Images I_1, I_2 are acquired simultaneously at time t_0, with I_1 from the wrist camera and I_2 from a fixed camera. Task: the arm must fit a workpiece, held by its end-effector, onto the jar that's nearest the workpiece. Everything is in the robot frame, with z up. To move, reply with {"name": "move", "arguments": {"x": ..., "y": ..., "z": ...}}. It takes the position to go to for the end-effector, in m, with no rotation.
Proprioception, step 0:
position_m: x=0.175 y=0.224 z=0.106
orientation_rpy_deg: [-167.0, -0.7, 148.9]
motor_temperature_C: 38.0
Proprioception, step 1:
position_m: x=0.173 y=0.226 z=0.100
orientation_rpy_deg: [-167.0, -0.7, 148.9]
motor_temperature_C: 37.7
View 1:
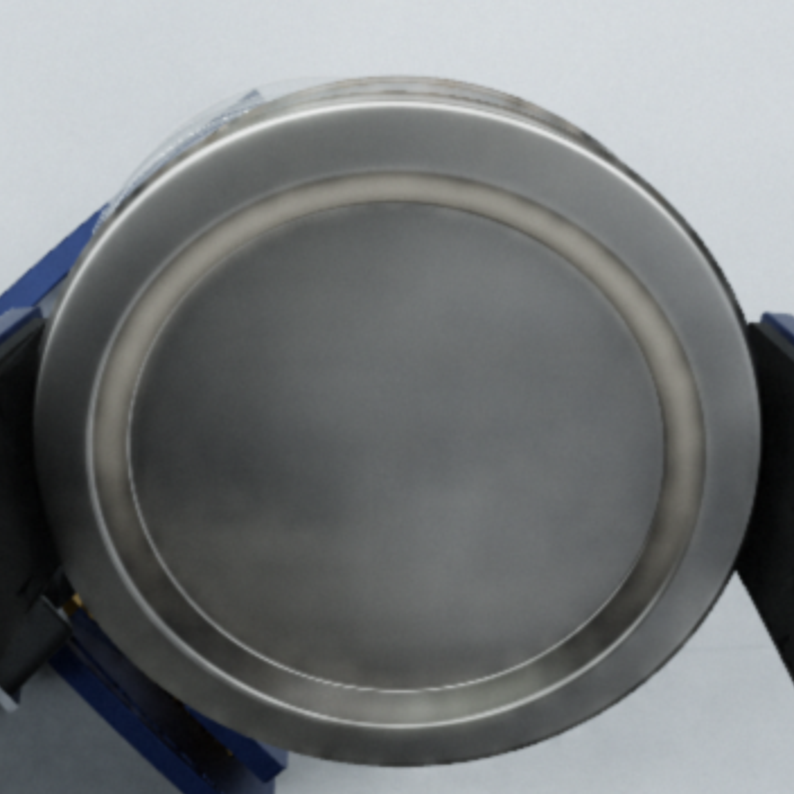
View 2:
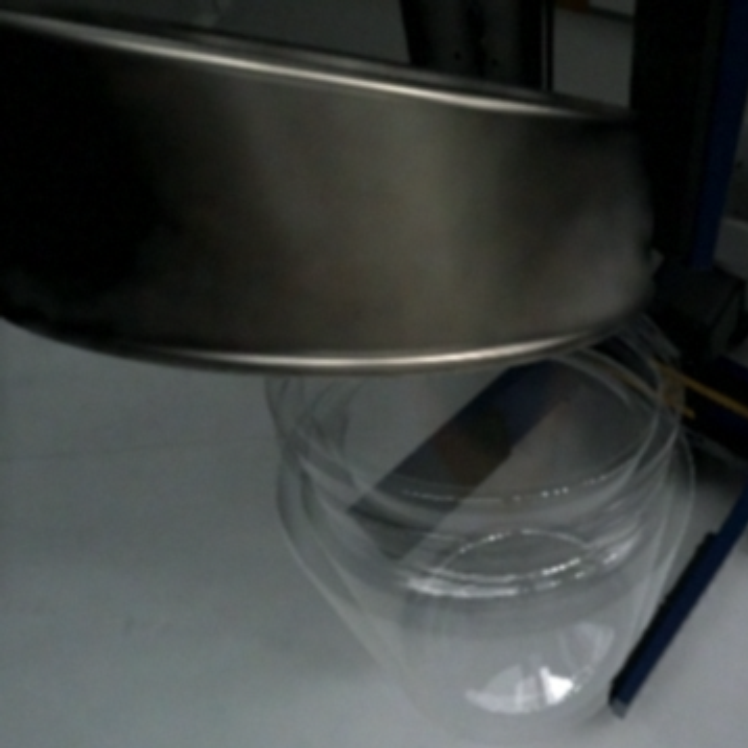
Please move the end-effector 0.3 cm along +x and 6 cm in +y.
{"name": "move", "arguments": {"x": 0.176, "y": 0.286, "z": 0.100}}
